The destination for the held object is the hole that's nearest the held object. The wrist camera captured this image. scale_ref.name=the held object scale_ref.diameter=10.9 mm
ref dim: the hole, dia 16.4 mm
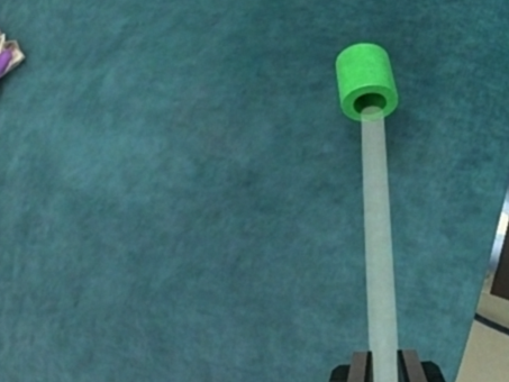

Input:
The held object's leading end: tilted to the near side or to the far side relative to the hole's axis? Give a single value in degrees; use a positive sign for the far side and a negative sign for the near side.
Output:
4
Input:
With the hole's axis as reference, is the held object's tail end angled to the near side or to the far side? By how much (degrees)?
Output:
near side, 4°
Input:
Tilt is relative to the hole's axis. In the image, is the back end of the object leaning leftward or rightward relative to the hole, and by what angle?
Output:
Leftward, 5°
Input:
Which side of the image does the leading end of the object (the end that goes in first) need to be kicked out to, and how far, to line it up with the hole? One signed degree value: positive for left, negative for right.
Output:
5°
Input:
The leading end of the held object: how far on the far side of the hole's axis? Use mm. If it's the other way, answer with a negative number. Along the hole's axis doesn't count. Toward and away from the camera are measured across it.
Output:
4.3
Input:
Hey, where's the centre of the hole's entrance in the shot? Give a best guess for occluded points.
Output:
(369, 104)
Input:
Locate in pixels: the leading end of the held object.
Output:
(372, 113)
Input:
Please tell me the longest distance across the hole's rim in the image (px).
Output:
34 px
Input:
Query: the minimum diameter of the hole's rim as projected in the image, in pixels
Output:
21 px
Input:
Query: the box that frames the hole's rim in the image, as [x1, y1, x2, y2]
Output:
[353, 92, 386, 114]
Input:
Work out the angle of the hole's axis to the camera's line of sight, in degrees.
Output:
49°
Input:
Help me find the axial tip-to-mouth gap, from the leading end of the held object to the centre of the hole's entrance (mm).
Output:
3.0 mm
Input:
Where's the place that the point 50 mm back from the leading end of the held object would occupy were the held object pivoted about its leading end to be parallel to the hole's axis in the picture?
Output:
(387, 200)
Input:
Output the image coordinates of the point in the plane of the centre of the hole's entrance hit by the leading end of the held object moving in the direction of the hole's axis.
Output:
(371, 109)
